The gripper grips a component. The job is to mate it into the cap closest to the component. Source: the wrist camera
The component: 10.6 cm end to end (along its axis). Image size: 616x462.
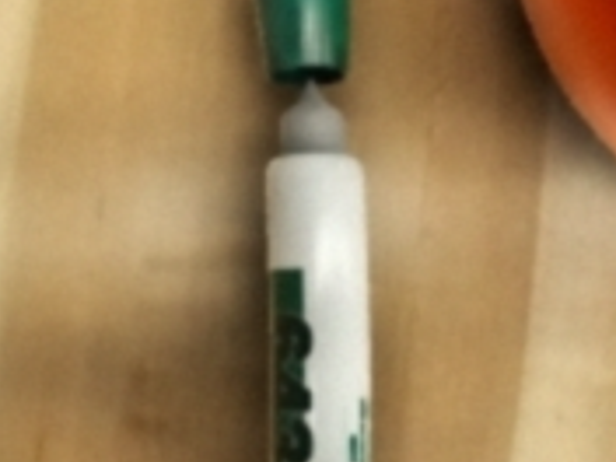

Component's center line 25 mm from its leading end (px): [316, 216]
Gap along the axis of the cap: 1.3 mm
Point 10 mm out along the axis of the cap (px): [310, 129]
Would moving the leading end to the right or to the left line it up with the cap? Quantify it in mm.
Left, 0.5 mm
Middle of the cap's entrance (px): [307, 76]
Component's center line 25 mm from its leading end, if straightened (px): [316, 216]
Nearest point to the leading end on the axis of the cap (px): [308, 83]
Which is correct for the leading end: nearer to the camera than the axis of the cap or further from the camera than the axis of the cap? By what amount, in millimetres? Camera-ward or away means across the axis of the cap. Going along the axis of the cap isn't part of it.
Unclear from this view: somewhere between 4.0 mm nearer and 7.0 mm further. A closer look or another angle would help.
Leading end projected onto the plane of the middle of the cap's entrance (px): [310, 73]
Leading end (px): [310, 80]
